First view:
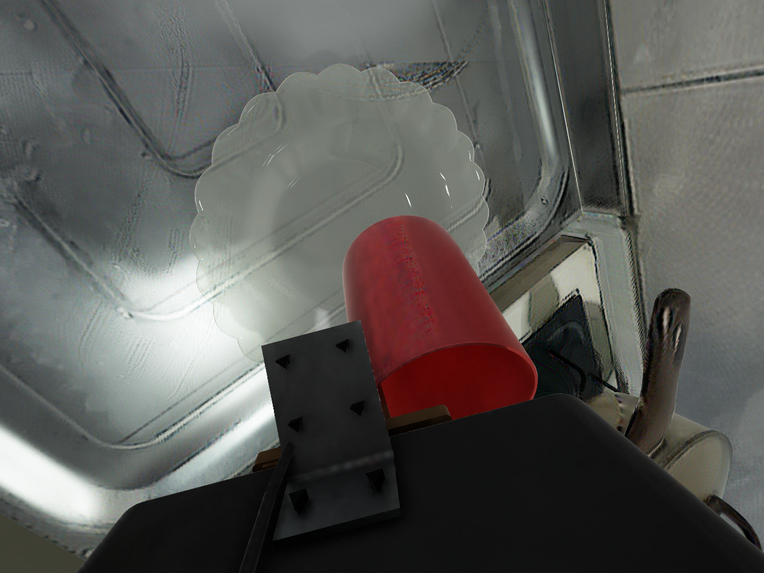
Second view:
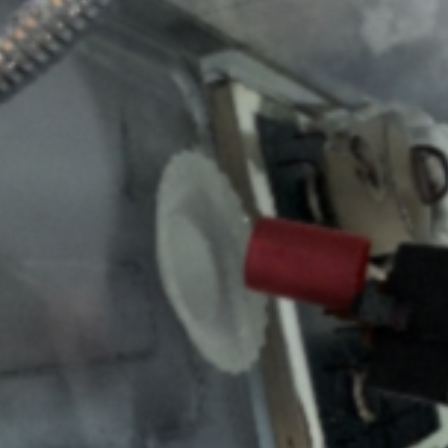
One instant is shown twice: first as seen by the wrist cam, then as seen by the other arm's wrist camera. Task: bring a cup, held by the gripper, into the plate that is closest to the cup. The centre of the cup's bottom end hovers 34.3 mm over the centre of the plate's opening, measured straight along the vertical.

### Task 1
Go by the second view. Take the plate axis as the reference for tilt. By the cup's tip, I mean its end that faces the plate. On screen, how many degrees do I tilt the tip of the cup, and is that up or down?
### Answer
24°, down

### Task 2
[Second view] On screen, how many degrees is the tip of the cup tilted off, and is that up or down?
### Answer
24°, up

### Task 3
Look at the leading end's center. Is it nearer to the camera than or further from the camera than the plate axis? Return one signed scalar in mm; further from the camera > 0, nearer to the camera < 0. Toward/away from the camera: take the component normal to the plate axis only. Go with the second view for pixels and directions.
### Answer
+12.2

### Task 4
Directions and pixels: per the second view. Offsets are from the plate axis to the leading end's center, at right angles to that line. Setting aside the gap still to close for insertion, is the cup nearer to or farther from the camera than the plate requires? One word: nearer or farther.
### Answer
farther

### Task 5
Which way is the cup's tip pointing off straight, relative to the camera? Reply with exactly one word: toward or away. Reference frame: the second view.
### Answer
toward

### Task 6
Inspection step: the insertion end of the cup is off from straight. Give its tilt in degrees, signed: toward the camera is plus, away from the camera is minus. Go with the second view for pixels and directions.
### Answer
8°
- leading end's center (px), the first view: (400, 265)
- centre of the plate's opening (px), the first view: (366, 242)
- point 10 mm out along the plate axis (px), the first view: (372, 245)
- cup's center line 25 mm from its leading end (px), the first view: (409, 289)
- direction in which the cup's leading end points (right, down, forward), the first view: [-0.17, -0.60, 0.78]
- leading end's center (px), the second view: (254, 252)
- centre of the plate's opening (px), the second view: (217, 262)
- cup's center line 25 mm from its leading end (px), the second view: (280, 257)
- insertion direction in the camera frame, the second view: [-0.96, 0.20, 0.18]
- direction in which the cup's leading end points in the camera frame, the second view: [-0.98, -0.20, 0.01]
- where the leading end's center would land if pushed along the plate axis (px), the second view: (222, 259)
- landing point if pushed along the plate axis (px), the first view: (376, 254)
